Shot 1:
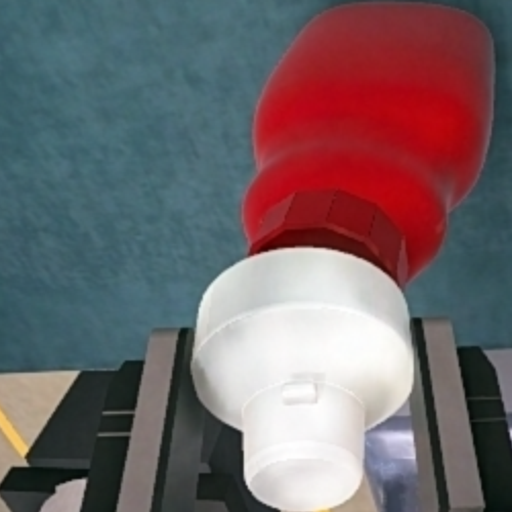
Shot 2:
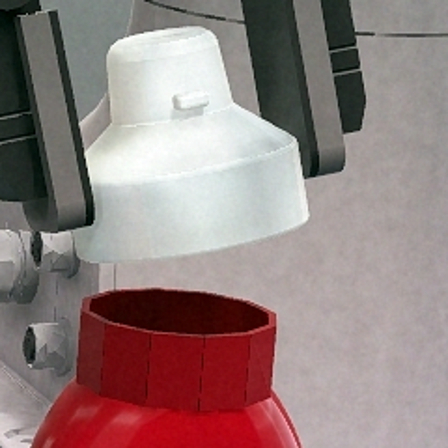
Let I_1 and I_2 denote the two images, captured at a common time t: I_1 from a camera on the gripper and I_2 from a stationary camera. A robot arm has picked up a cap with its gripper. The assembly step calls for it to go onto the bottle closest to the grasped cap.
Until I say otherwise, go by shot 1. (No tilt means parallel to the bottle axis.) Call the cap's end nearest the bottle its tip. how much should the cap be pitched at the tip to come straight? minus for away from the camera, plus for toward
-4°

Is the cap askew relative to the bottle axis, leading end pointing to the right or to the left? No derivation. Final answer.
left

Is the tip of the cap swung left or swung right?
It's swung left.

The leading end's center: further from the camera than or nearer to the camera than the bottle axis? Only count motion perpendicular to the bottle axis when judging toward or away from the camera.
nearer

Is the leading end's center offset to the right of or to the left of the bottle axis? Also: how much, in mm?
left, 1.3 mm

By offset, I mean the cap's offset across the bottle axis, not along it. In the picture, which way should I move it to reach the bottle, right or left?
right
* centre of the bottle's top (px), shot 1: [320, 289]
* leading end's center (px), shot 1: [303, 322]
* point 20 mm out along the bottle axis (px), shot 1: [300, 353]
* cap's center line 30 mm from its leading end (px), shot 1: [303, 456]
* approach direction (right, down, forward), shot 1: [0.19, -0.59, 0.78]
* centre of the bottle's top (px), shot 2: [178, 311]
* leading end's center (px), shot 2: [193, 237]
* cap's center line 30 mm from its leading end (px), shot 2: [165, 69]
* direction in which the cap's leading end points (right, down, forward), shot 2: [0.16, 0.97, 0.17]
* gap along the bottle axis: 14.2 mm
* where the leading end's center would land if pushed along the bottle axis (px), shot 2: [186, 315]
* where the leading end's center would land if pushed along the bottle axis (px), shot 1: [318, 278]
